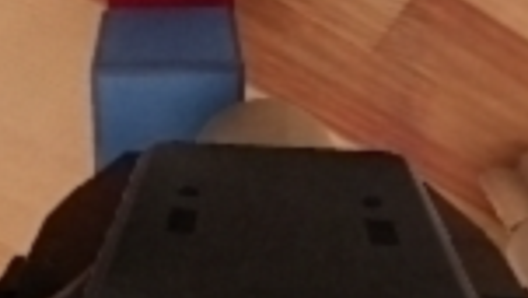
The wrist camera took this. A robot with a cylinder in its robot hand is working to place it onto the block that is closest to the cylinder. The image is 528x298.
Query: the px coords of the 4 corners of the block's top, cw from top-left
(88, 68), (245, 64), (244, 194), (95, 200)
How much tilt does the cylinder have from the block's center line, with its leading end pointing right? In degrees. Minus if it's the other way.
5
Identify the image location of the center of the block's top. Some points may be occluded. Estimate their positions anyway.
(169, 133)
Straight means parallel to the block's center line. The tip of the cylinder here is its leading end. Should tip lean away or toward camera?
toward
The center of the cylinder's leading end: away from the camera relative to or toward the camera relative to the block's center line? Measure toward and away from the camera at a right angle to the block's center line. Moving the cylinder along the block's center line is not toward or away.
away
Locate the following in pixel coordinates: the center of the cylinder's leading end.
(264, 170)
